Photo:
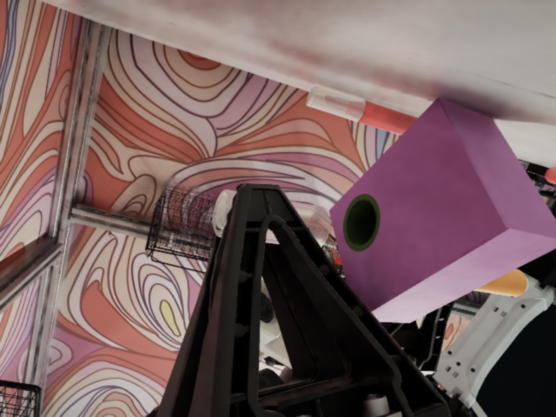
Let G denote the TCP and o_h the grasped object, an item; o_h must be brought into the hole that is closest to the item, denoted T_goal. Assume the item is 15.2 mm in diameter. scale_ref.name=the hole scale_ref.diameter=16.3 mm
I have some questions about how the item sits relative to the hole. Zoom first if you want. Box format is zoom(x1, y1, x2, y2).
zoom(190, 120, 410, 340)
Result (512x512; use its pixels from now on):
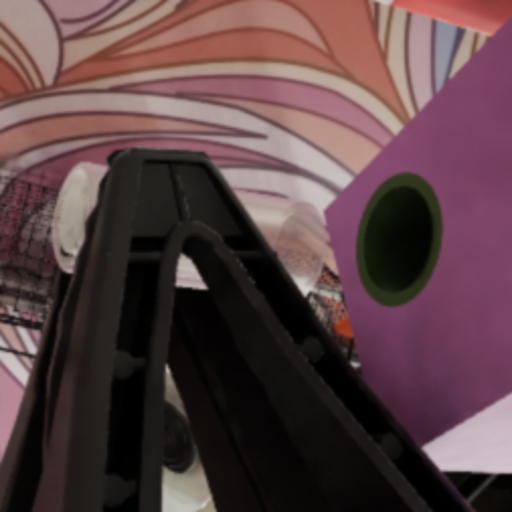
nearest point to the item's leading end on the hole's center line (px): [330, 227]
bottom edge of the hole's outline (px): [387, 292]
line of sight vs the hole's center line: 52.6°
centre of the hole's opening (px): [396, 239]
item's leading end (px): [297, 250]
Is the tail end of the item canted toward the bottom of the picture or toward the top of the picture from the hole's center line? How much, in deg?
0.5° down
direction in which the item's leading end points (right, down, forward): [0.88, 0.15, 0.45]
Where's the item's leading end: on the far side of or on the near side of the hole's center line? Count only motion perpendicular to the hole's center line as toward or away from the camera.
far side
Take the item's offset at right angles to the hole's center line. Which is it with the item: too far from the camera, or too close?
Too far from the camera, 7.8 mm.
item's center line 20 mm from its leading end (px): [180, 233]
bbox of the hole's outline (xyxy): [363, 185, 432, 293]
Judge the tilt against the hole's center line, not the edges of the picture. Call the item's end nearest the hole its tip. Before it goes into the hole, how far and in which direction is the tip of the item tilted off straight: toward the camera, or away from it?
1.6° away from the camera
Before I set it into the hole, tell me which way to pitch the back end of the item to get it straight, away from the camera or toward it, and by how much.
Away from the camera by 1.6°
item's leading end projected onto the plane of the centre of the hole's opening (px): [361, 261]
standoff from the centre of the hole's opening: 12.0 mm
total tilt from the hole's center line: 1.6°
